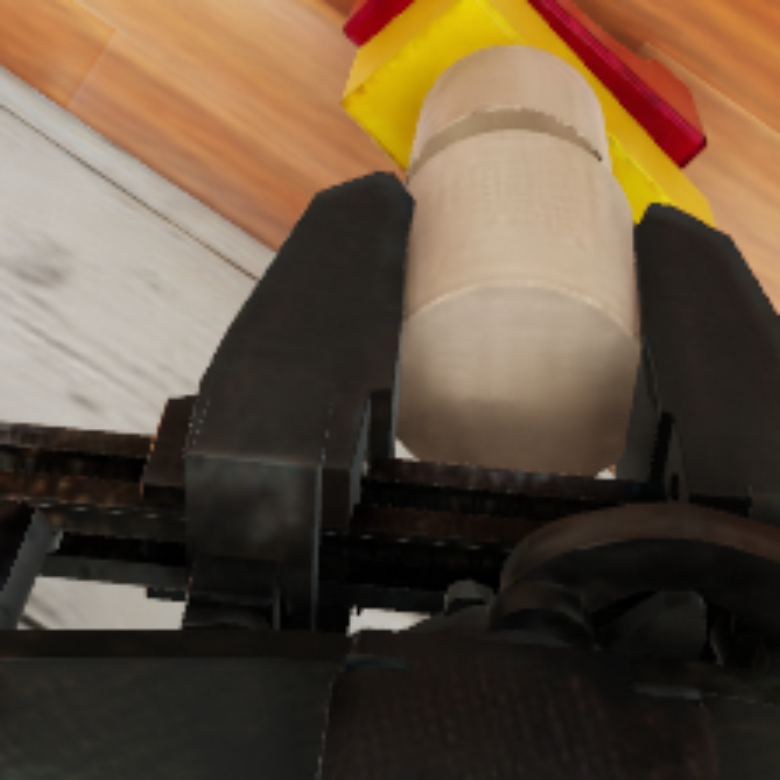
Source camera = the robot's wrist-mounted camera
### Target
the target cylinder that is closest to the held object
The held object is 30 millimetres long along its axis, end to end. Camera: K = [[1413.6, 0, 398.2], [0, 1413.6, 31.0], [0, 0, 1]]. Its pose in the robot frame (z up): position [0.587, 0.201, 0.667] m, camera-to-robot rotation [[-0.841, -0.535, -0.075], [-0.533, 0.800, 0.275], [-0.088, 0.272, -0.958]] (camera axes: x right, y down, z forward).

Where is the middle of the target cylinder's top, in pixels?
(508, 208)

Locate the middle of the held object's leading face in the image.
(514, 228)

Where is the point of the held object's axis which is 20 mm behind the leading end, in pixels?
(514, 332)

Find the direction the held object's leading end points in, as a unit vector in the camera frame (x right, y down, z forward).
[0.07, -0.46, 0.89]

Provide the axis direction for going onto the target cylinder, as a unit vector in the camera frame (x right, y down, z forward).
[0.09, -0.27, 0.96]

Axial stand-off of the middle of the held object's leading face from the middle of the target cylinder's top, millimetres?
13 mm

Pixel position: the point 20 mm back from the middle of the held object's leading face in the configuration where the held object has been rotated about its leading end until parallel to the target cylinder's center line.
(512, 302)

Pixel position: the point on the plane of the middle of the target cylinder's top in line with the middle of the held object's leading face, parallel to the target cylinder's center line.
(515, 188)

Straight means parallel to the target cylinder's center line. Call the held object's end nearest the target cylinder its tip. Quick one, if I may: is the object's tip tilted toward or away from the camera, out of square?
Toward

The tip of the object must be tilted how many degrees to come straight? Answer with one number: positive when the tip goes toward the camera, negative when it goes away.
-11.3°

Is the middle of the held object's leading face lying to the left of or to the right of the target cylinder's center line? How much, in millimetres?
1 mm right

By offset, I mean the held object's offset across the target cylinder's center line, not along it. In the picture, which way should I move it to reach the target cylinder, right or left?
left

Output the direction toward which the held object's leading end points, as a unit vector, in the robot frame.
[0.12, -0.16, -0.98]

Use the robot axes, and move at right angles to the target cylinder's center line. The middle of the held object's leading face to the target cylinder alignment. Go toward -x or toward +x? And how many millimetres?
1 mm -x

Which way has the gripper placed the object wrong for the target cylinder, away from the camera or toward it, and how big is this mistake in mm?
Toward the camera, 3 mm.

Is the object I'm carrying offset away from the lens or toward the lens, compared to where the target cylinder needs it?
It's offset toward the lens.

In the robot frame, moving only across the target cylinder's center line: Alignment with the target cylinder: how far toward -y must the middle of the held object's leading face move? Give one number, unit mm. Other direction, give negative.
-3
